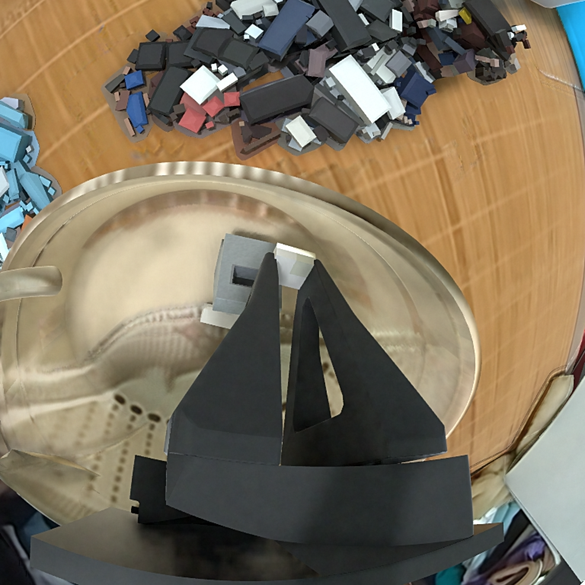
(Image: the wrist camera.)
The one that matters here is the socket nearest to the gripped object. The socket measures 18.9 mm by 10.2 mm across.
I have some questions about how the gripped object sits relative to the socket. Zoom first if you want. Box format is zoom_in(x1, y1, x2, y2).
zoom_in(180, 240, 330, 390)
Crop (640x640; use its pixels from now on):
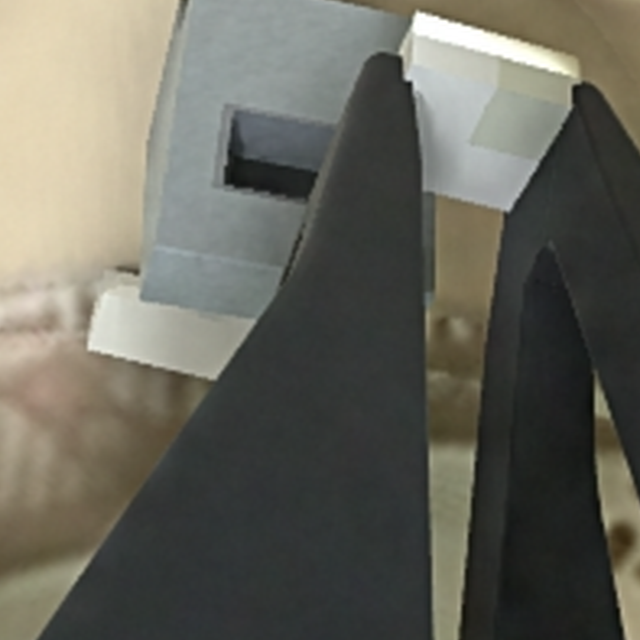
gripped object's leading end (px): x=441, y=168
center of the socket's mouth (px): x=311, y=162
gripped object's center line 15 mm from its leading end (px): x=497, y=61
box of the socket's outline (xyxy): [223, 108, 394, 216]
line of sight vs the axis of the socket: 36 degrees
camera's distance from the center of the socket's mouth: 14.3 cm
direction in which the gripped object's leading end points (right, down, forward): [-0.34, 0.57, 0.75]
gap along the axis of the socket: 21.9 mm
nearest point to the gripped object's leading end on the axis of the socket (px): x=366, y=41
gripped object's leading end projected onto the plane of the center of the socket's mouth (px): x=375, y=277
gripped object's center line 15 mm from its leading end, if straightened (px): x=499, y=73

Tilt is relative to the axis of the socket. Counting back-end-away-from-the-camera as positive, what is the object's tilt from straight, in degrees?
5 degrees

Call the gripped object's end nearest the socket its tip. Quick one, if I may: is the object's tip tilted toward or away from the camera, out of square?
Toward

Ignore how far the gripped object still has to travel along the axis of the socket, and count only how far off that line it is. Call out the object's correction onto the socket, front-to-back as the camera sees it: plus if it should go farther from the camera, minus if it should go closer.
+9.5 mm

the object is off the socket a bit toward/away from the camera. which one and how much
toward, 9.5 mm

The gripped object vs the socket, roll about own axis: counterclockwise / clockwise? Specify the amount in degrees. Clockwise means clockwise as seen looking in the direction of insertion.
clockwise, 4 degrees

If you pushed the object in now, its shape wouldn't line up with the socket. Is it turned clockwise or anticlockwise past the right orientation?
It's turned clockwise past it.
